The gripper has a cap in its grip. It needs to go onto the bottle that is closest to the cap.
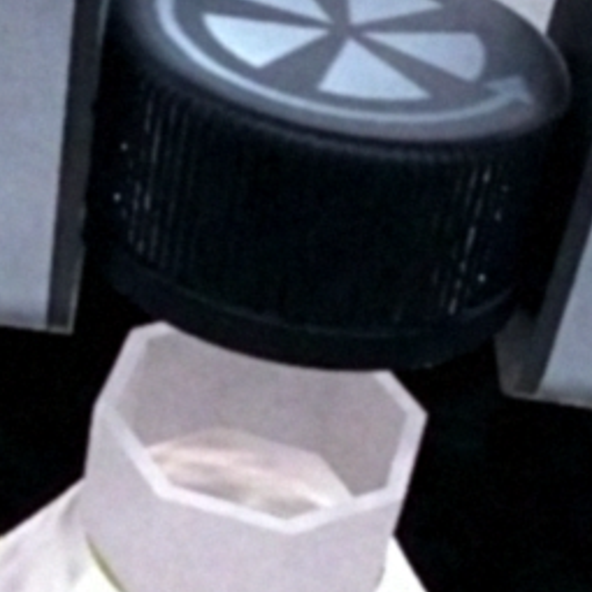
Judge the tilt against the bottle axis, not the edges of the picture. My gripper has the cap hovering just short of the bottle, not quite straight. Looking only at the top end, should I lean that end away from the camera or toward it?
Toward the camera.
